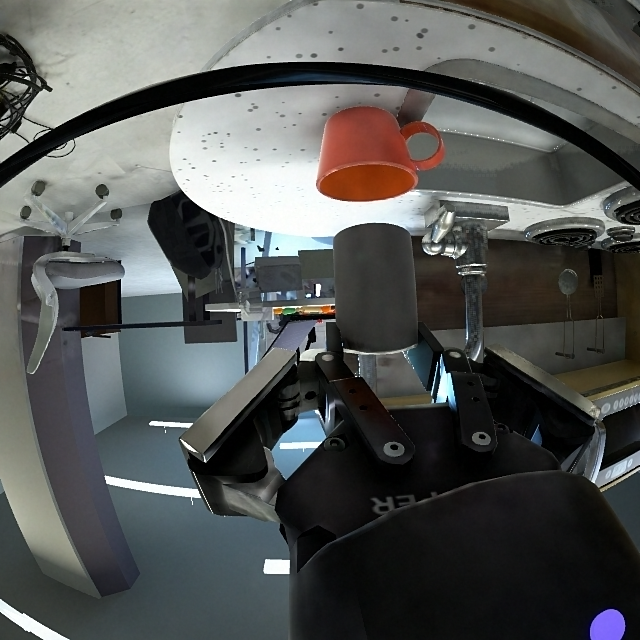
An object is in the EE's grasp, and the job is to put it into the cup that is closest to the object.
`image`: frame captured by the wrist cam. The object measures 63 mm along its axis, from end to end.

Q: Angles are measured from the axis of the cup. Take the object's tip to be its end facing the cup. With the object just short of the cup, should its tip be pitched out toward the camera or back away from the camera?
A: Out toward the camera

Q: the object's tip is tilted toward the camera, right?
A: no

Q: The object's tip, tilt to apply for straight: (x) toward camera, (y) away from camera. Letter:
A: x
